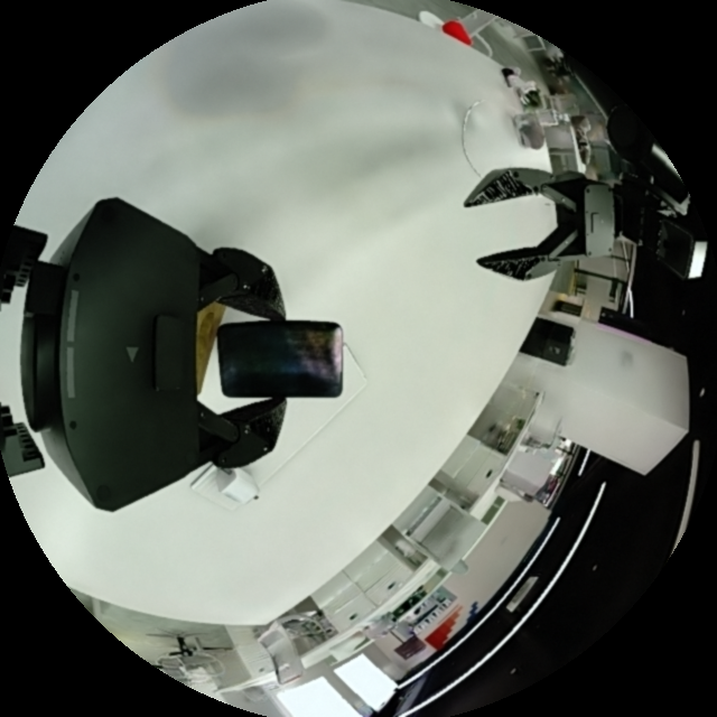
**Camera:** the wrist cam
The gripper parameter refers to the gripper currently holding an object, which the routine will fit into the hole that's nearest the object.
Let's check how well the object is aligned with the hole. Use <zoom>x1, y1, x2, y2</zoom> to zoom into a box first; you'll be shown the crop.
<zoom>150, 280, 400, 530</zoom>
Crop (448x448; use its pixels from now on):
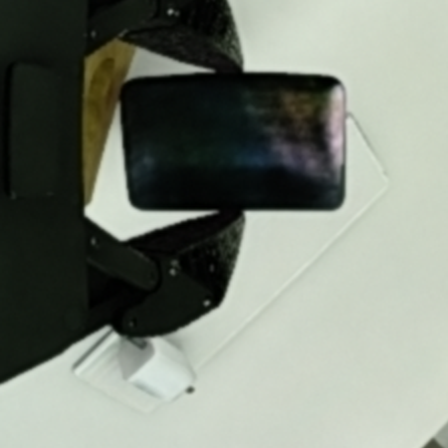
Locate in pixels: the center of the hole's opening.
[86, 131]
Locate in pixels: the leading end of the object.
[124, 142]
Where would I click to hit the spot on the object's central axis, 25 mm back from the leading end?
[173, 142]
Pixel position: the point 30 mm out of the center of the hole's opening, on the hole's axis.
[145, 154]
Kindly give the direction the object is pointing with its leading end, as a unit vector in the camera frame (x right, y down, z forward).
[-0.99, 0.00, -0.13]
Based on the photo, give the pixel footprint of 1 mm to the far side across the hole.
0.7
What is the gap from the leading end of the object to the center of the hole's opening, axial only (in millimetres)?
15 mm
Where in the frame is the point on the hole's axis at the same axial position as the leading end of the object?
[116, 143]
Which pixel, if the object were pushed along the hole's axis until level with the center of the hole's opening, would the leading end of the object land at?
[96, 131]
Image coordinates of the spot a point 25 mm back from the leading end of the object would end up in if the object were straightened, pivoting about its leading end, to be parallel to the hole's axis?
[172, 161]
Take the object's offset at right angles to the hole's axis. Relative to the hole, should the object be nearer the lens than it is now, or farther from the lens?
Nearer
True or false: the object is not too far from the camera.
False
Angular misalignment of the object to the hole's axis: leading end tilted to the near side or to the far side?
Far side
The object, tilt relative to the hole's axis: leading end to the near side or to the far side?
Far side
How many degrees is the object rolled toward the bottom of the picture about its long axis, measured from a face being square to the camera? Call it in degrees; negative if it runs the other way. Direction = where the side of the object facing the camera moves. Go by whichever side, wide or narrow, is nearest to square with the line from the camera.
10
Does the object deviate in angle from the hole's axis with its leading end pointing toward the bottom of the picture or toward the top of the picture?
Down
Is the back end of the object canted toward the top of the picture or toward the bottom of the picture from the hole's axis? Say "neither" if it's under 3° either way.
Up
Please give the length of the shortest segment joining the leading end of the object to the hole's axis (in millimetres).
15 mm
